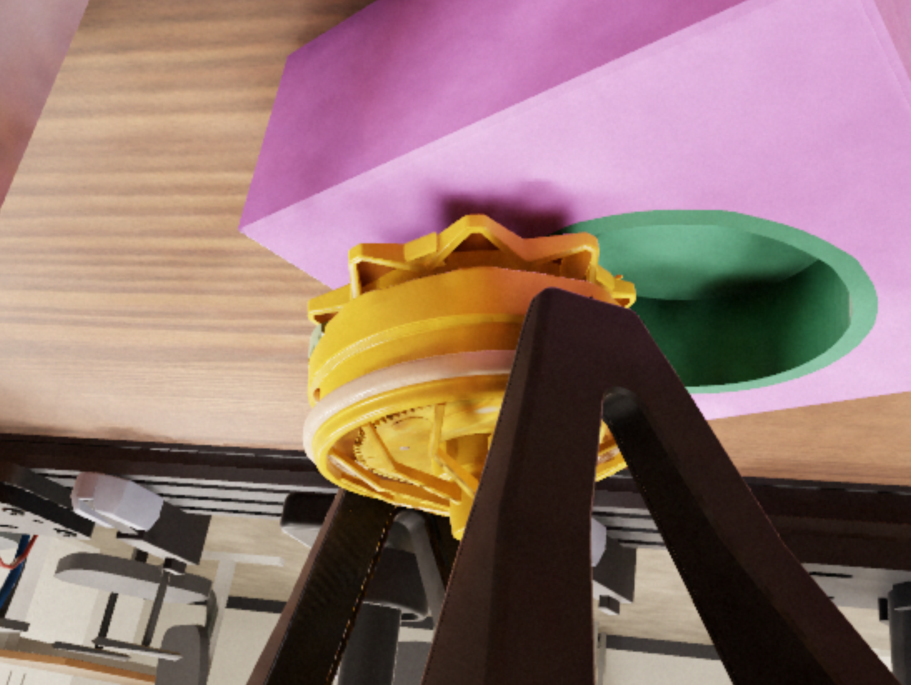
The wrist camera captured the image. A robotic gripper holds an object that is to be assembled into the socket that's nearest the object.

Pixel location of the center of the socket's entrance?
x=675, y=318
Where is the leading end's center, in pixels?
x=471, y=307
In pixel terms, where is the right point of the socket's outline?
x=844, y=333
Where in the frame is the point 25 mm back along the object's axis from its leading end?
x=483, y=458
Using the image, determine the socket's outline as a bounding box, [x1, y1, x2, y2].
[514, 224, 851, 386]
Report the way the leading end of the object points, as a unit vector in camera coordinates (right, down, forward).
[-0.07, -0.91, 0.41]
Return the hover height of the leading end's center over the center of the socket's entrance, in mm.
7.8 mm
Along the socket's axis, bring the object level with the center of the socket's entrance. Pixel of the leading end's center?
x=478, y=264
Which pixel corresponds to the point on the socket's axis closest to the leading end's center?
x=673, y=360
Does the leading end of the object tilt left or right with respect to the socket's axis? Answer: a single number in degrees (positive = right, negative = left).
-11
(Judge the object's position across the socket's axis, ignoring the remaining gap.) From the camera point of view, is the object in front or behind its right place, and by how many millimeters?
In front, 11.9 mm
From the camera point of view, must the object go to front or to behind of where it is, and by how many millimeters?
To behind, 11.9 mm
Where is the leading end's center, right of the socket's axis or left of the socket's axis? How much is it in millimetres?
left, 32.9 mm
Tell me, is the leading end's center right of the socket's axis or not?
no
